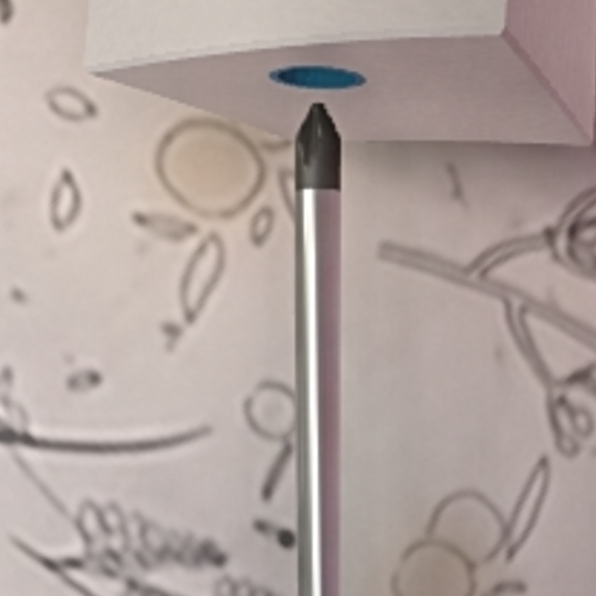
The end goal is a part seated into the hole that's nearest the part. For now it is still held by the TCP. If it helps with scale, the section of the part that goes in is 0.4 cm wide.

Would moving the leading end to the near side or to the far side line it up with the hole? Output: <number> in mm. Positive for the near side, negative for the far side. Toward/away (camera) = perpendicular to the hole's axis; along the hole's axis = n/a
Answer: 3
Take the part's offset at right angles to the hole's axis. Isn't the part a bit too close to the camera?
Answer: No
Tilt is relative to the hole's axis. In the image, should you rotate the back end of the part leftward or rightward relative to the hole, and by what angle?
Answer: Leftward, 3°
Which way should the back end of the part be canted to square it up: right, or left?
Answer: It should be canted left.
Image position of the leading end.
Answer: (318, 103)
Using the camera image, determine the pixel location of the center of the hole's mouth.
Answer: (317, 78)
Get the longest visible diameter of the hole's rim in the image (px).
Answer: 80
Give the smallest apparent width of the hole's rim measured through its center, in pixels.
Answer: 19
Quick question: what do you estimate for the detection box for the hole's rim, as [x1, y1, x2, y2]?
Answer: [277, 68, 357, 87]
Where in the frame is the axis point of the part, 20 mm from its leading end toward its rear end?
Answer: (317, 332)
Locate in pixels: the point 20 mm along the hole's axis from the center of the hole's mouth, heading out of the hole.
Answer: (302, 316)
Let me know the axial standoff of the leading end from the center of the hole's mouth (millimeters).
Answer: 1
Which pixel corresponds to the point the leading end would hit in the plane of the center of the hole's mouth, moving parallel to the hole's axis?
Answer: (319, 87)
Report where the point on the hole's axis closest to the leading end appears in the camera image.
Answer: (316, 94)
